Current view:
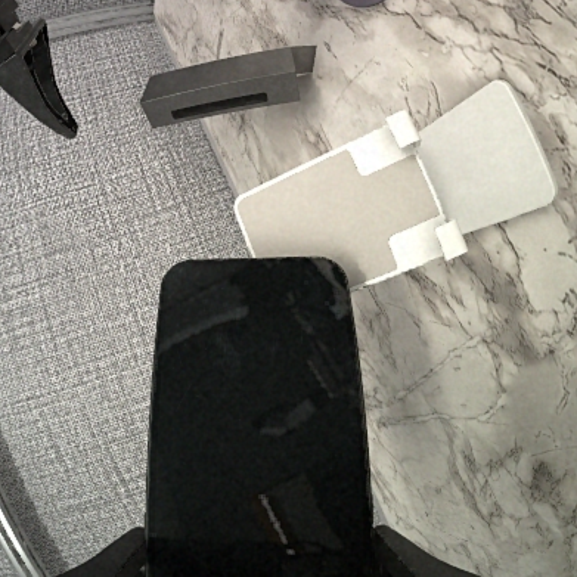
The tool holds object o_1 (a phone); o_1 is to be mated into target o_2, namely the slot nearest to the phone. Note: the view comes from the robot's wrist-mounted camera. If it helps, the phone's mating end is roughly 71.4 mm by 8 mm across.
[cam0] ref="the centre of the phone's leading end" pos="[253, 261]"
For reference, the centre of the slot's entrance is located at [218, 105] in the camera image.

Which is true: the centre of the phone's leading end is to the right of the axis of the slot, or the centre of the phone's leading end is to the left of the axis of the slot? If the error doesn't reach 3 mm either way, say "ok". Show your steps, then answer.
Leading end at [253, 261], slot at [218, 105]
Gap along the axis ≈ 145.5 mm
Pushed straight in, it lands at [251, 71]
Its miss has a component of 30.9 px to the right
Scale that way ≈ 1.44 px/mm
Offset = 30.9 / 1.44 = 21.5 mm
Final answer: Right
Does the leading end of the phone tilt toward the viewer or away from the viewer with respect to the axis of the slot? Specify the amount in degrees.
Toward, 1°
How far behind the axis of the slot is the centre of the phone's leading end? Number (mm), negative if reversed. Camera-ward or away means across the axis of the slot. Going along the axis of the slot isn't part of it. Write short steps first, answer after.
Leading end at [253, 261], slot at [218, 105]
Gap along the axis ≈ 145.5 mm
Pushed straight in, it lands at [251, 71]
Its miss has a component of 36.2 px toward the viewer
Scale that way ≈ 1.19 px/mm
Offset = 36.2 / 1.19 = 30.4 mm
Final answer: -30.4
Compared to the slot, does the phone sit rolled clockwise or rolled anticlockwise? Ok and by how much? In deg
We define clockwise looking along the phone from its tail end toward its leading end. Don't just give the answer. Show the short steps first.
Across its leading end, its midline runs from [180, 262] to [326, 258]
Matched to the slot, that would run from [184, 269] to [327, 251]
So it's rolled about 11° clockwise
Final answer: Clockwise, 11°
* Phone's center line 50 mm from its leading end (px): [256, 389]
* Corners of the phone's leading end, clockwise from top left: [178, 257], [328, 253], [325, 263], [182, 267]
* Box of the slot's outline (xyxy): [171, 93, 267, 118]
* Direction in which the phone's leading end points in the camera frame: [-0.01, -0.81, 0.58]
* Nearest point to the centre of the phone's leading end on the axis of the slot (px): [202, 292]
